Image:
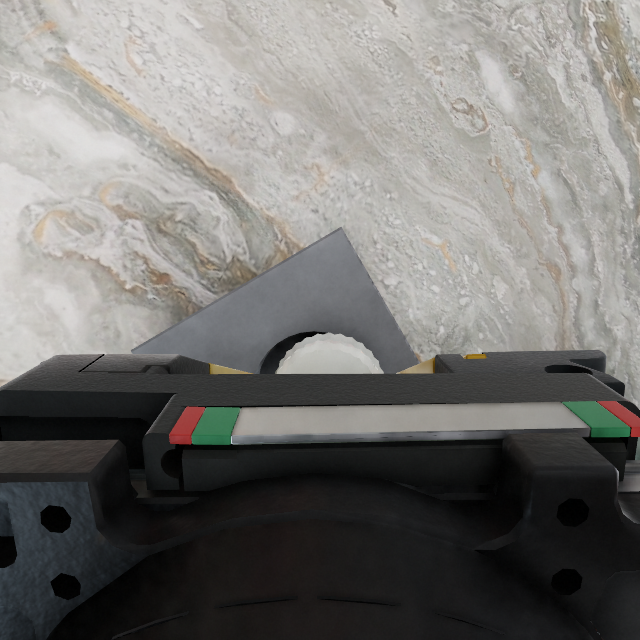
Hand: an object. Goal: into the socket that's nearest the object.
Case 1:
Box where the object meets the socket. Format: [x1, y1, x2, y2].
[160, 260, 420, 520]
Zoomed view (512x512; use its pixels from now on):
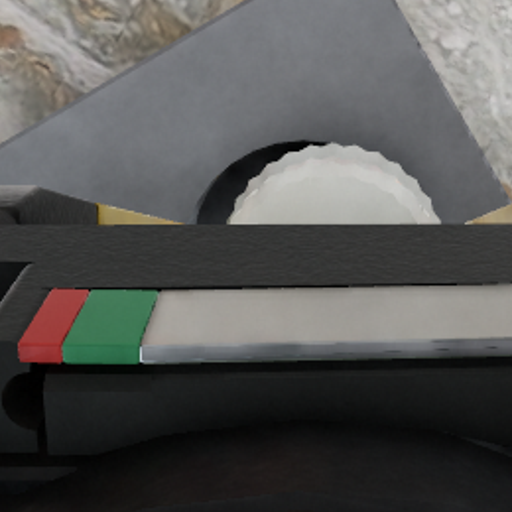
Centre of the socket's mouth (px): (303, 262)
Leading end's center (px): (333, 253)
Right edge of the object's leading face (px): (444, 254)
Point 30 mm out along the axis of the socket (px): (296, 308)

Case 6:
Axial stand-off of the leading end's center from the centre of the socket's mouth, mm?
Can't tell exactly when looking along the axis: about 0 to 3 mm. A look from the side would settle it.
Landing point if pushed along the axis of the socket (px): (333, 252)

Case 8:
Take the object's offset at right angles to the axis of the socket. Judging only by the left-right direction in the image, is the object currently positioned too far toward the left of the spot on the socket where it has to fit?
No

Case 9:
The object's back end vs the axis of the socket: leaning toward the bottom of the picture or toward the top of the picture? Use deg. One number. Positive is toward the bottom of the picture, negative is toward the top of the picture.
-1

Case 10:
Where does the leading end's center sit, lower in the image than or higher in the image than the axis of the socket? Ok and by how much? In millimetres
2 mm higher

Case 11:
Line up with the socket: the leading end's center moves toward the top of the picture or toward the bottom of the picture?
Down
